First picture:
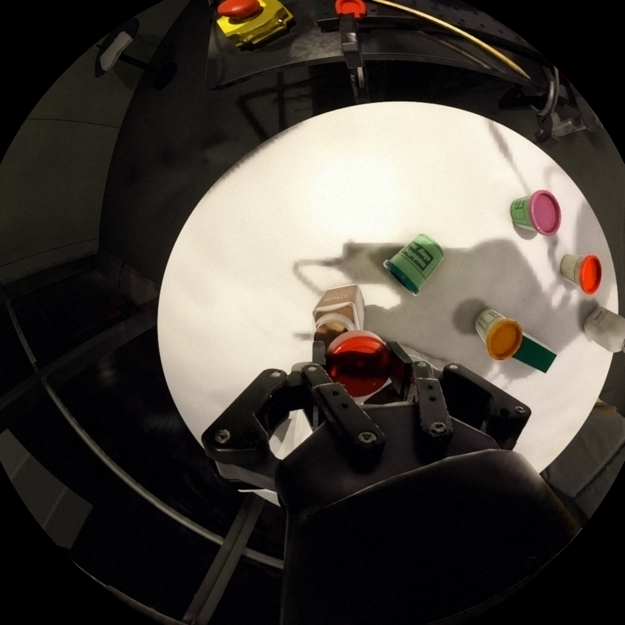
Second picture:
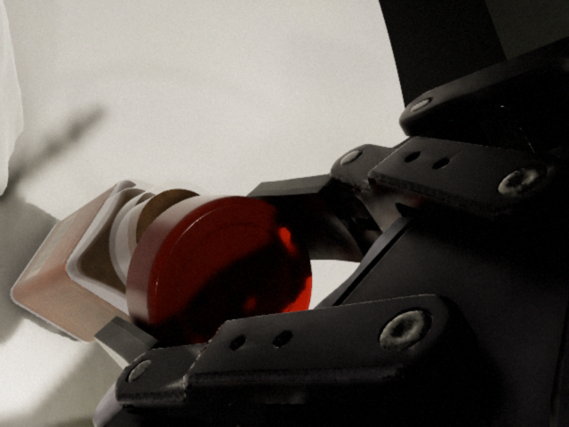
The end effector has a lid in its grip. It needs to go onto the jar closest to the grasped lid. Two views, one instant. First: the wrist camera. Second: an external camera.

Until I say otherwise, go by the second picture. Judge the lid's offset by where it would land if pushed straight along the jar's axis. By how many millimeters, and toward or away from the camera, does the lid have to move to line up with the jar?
18 mm away from the camera.

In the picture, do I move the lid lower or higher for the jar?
Move it higher in the picture.

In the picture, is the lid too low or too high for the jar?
It's too low in the picture.

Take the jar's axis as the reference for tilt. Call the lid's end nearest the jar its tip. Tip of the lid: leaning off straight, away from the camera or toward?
Away

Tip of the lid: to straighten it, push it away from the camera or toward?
Toward

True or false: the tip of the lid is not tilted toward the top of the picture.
False

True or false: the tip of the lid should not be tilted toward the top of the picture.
True
